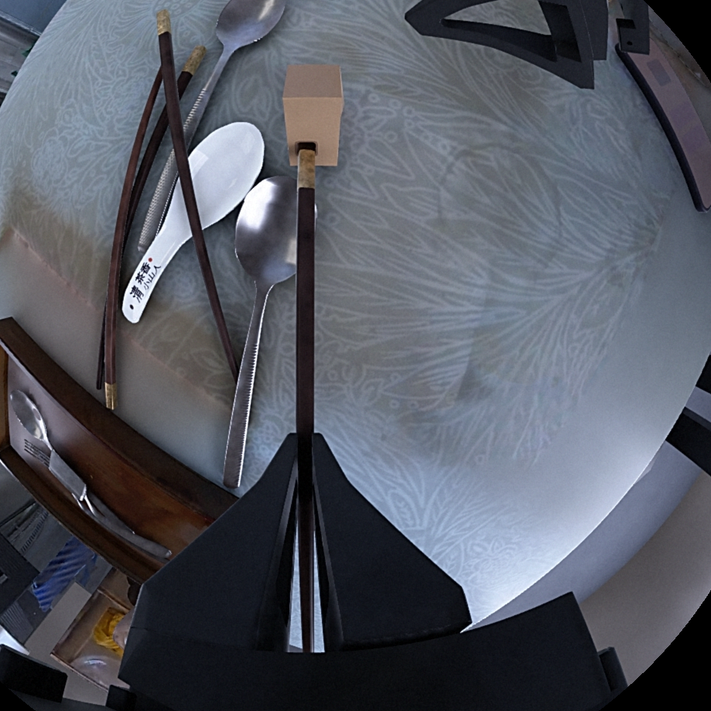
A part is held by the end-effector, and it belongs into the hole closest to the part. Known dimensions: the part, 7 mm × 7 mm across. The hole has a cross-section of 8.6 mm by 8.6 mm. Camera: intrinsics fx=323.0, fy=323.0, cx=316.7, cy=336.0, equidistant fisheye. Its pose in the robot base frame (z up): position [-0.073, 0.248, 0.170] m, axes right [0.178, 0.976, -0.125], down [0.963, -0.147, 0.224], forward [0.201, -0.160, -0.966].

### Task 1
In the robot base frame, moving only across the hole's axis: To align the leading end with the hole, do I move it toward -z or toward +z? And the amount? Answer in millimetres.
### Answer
0 mm
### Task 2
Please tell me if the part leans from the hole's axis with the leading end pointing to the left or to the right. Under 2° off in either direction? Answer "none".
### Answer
none
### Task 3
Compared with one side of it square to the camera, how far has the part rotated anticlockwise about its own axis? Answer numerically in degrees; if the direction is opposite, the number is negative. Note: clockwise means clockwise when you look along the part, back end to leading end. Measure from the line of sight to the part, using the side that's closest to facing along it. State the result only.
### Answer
-7.2
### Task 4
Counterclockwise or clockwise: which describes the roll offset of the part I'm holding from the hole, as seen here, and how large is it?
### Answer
Clockwise, 9.7°.
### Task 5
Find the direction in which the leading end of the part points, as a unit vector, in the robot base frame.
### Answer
[-0.92, 0.11, -0.38]
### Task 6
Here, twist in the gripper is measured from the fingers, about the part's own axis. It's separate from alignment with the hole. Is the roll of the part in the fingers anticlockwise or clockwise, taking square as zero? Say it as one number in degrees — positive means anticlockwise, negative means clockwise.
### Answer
-8.0
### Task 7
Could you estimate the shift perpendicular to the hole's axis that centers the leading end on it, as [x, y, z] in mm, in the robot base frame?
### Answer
[-0.1, -0.1, 0.3]
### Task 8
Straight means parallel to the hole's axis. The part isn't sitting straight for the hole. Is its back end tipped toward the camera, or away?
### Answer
Away
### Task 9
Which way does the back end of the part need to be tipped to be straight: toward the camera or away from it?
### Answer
The back end needs to be tipped toward the camera.
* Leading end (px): [306, 153]
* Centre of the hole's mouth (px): [306, 148]
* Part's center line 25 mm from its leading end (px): [305, 198]
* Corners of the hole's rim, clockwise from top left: [296, 142], [315, 142], [316, 155], [297, 155]
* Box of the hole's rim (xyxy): [296, 142, 316, 155]
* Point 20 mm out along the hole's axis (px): [304, 181]
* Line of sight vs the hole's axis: 43.8°
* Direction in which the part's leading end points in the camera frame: [0.00, -0.99, 0.16]
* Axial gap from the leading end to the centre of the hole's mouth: 3 mm
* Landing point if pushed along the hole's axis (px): [306, 149]
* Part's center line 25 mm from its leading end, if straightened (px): [304, 195]
